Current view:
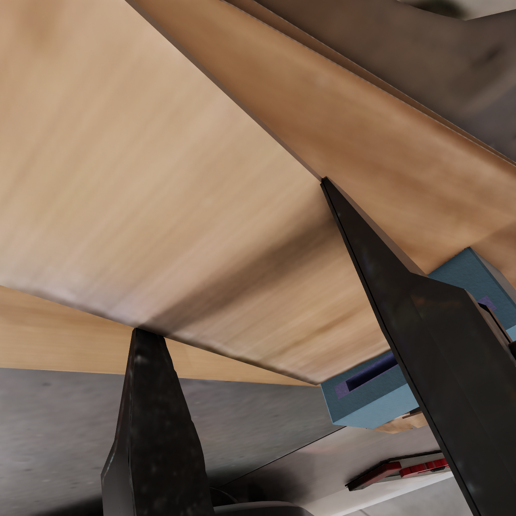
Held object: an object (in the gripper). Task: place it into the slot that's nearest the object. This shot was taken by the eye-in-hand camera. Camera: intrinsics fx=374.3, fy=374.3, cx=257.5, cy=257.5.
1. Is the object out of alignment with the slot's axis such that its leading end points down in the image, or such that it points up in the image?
down
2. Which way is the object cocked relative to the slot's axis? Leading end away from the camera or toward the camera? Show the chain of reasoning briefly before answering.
If it were straight, the object would be seen about 33° from end-on
It's seen about 29° from end-on
Its rear end leans 33 - 29 = 4° toward the camera, so its leading end points away from the camera
Final answer: away
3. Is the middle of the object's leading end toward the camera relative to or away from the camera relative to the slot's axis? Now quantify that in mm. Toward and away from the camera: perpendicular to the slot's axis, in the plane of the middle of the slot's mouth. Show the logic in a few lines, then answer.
Leading end at (381,350), slot at (404,352)
Gap along the axis ≈ 24.2 mm
Pushed straight in, it lands at (414,361)
Its miss has a component of 12.0 px toward the camera
Scale that way ≈ 2.3 px/mm
Offset = 12.0 / 2.3 = 5.2 mm
Final answer: 5.2 mm toward
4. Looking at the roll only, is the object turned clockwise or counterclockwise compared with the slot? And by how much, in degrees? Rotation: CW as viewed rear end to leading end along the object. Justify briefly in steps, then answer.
Across its leading end, its midline runs from (315,382) to (462,312)
Matched to the slot, that would run from (316,385) to (460,308)
So it's rolled about 3° clockwise
Final answer: 3° clockwise
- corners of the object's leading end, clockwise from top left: (314,378), (460,308), (464,315), (316,385)
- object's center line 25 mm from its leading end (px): (347,331)
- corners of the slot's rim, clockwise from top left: (345,381), (470,306), (478,317), (349,391)
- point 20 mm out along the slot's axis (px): (377,343)
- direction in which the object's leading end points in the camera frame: [0.67, 0.40, 0.63]
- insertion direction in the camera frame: [0.75, 0.33, 0.57]
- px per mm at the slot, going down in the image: 2.4
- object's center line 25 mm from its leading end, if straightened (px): (340,336)
